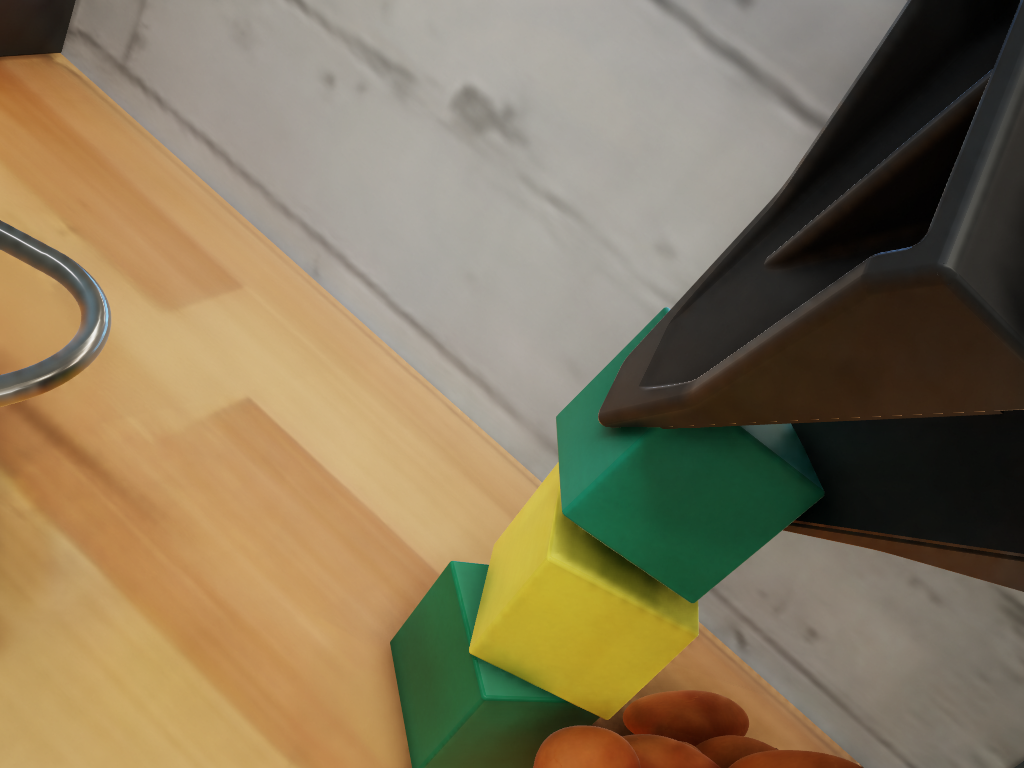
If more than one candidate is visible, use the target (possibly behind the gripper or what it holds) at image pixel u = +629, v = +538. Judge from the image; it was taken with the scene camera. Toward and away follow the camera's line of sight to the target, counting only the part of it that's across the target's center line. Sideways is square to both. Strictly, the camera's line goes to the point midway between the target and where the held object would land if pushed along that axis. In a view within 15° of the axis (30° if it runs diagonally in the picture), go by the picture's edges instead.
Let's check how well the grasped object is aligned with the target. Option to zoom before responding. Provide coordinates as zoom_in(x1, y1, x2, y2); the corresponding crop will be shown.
zoom_in(400, 360, 740, 700)
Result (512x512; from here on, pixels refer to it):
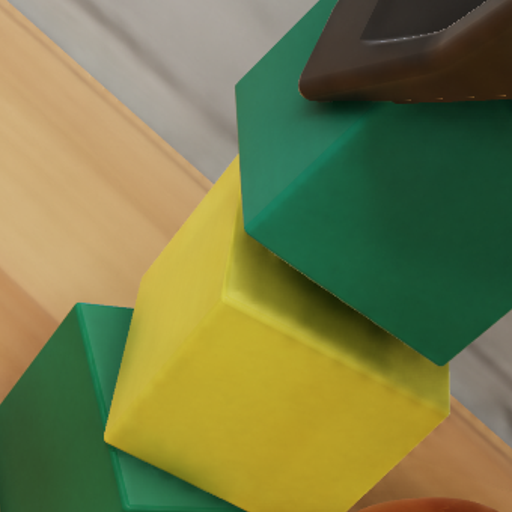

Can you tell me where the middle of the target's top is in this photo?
[345, 268]

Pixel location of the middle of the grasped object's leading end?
[331, 221]

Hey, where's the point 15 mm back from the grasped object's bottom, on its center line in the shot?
[423, 136]

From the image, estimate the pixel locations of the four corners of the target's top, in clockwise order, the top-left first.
[249, 134], [451, 243], [453, 416], [221, 297]

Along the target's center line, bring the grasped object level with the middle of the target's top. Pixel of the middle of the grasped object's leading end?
[308, 247]

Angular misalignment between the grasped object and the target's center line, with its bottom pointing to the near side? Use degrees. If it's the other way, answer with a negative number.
12

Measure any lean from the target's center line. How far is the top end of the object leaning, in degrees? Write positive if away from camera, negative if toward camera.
+12°

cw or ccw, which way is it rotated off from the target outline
ccw

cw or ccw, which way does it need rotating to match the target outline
cw

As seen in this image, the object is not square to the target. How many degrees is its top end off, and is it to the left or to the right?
6 degrees, to the right

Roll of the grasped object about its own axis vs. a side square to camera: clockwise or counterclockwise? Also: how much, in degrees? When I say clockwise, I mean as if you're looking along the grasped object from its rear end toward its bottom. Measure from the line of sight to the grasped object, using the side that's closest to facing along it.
30° counterclockwise
